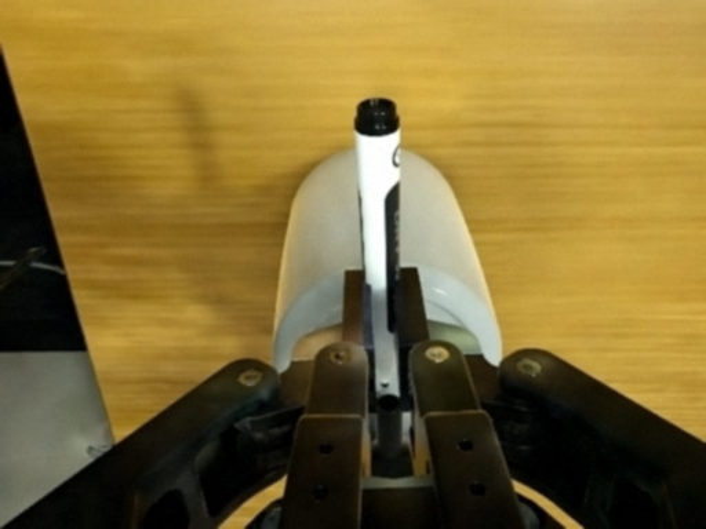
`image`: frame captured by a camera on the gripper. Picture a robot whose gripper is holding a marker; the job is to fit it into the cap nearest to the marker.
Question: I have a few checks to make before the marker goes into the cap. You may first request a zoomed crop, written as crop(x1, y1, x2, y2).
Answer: crop(280, 290, 480, 490)
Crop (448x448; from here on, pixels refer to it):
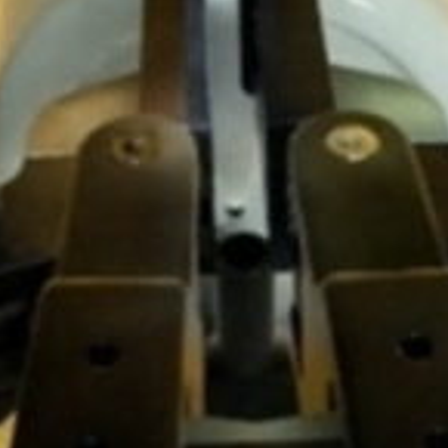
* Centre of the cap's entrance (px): [243, 251]
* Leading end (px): [235, 217]
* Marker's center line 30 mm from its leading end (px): [230, 65]
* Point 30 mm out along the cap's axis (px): [236, 93]
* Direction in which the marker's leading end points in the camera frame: [0.05, 0.80, 0.60]
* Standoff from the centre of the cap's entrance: 14 mm
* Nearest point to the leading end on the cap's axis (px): [240, 181]
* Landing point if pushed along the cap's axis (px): [238, 289]
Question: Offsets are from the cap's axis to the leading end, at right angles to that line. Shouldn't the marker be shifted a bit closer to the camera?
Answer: No
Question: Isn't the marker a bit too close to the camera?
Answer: Yes
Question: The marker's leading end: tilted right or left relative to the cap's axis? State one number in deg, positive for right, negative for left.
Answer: -1
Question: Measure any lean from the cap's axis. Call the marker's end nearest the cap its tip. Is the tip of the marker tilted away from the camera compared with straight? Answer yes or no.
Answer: yes
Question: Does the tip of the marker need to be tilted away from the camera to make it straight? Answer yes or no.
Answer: no
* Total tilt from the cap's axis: 9°
